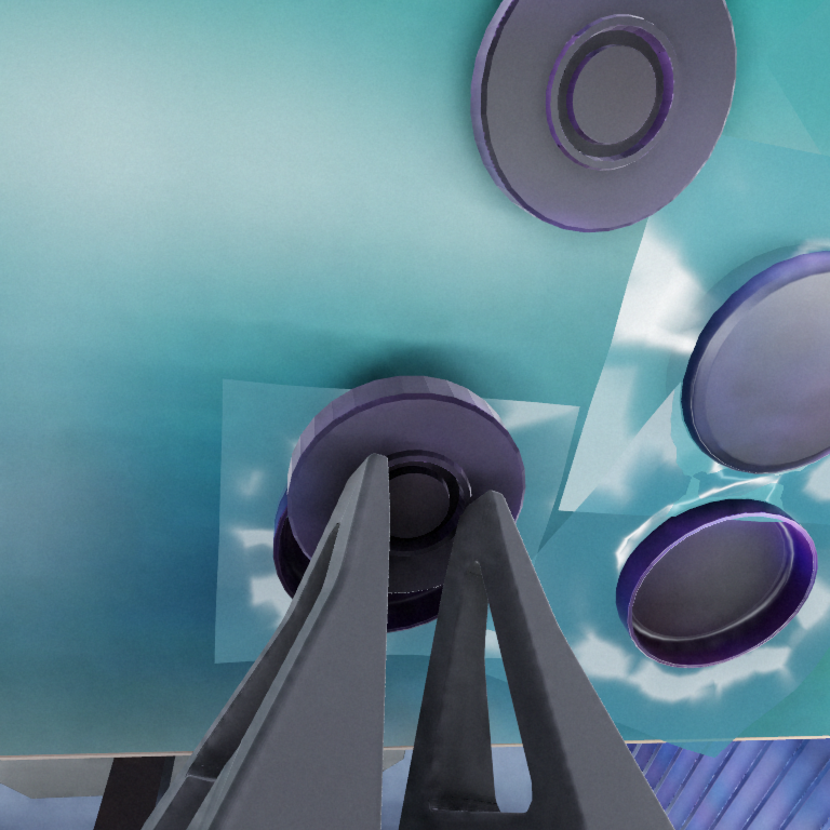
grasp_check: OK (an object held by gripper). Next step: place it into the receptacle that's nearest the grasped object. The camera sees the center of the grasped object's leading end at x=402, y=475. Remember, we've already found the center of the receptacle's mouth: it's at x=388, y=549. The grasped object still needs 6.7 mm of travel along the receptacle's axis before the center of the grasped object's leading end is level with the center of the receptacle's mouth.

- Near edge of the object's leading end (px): x=382, y=376
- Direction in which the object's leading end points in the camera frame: [-0.16, -0.46, 0.88]
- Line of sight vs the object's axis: 34°
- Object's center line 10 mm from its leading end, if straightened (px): x=408, y=498
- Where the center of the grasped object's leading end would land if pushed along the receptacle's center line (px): x=399, y=461
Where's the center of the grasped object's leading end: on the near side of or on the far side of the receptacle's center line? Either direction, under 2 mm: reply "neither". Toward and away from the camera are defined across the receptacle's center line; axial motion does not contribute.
Near side
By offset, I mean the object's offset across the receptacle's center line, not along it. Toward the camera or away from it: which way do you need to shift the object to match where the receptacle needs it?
Away
